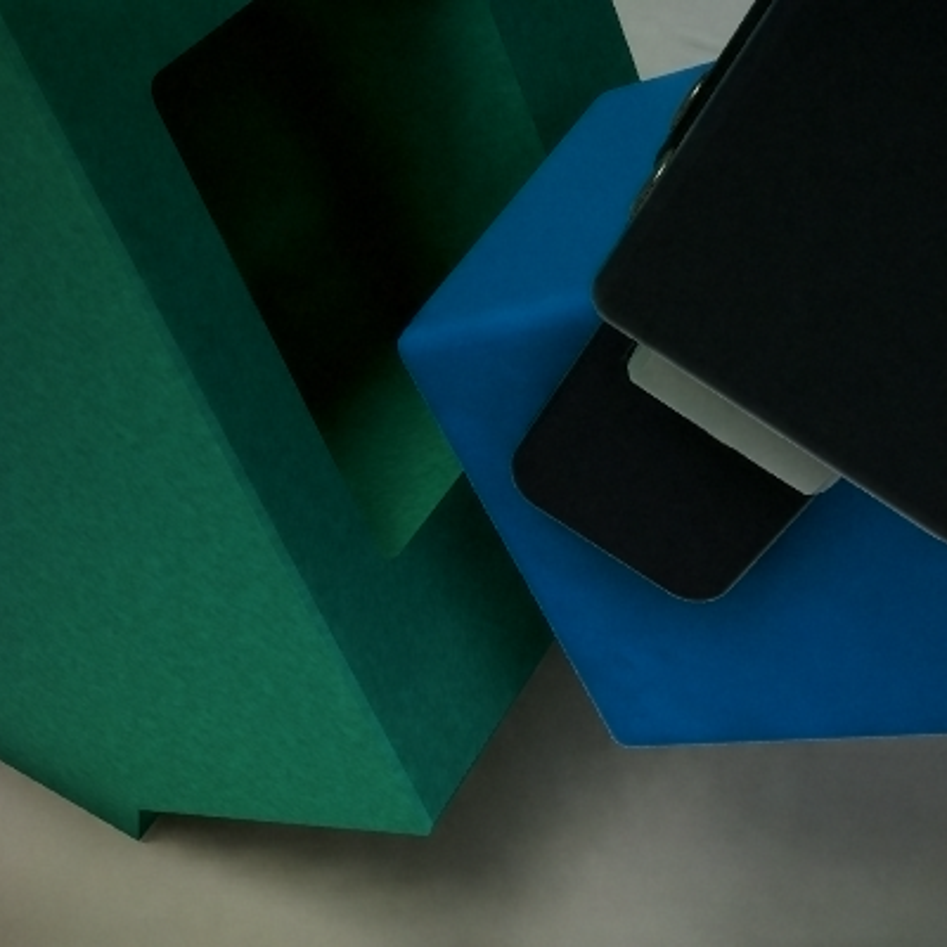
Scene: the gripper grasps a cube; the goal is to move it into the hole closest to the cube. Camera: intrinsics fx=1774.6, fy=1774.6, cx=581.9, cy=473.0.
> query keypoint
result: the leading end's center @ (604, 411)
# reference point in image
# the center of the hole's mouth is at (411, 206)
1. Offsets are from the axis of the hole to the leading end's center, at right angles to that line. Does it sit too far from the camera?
Yes.

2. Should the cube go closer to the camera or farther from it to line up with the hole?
Closer

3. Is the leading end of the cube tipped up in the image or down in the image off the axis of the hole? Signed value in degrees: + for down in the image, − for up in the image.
+5

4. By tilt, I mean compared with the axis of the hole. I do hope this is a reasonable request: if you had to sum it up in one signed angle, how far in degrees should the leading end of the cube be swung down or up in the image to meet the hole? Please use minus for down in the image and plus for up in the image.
+5°

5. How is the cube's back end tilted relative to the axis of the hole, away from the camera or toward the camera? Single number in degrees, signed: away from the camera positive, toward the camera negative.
-1

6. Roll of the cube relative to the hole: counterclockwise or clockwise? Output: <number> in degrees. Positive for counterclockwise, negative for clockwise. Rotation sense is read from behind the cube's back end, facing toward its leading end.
+1

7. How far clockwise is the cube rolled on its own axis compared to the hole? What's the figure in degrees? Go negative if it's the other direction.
-1

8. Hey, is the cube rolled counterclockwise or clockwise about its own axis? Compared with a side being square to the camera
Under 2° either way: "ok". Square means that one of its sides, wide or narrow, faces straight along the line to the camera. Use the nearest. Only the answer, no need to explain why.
Counterclockwise

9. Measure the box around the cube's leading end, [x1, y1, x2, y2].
[382, 90, 766, 755]

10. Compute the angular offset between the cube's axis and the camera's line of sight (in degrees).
58°

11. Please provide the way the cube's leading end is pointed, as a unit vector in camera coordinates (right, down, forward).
[-0.83, 0.12, 0.55]

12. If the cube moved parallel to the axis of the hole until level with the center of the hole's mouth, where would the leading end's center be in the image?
(515, 417)
